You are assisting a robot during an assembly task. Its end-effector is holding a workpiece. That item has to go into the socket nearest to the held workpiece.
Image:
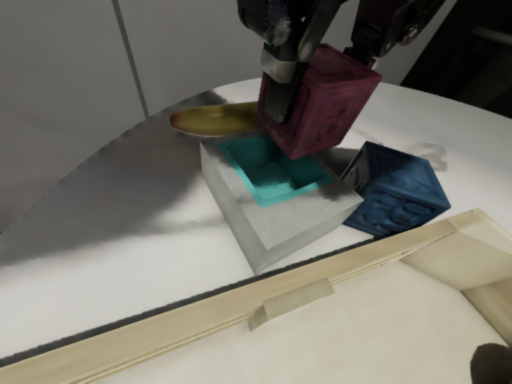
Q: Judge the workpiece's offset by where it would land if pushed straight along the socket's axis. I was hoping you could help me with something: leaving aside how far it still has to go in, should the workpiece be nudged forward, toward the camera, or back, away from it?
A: forward

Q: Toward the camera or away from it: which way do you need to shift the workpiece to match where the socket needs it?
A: Toward

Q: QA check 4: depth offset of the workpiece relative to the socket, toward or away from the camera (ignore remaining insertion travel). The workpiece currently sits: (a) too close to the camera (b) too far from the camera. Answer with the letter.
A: b

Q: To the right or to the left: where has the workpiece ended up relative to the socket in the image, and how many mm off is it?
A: To the right, 8.3 mm

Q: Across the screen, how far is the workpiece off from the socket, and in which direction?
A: 8.3 mm to the right

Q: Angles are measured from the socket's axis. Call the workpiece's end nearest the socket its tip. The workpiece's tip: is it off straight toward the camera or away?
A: Away, by 4°.

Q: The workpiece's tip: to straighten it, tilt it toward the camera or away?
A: Toward, by 4°.

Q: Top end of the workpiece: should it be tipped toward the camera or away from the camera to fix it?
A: away
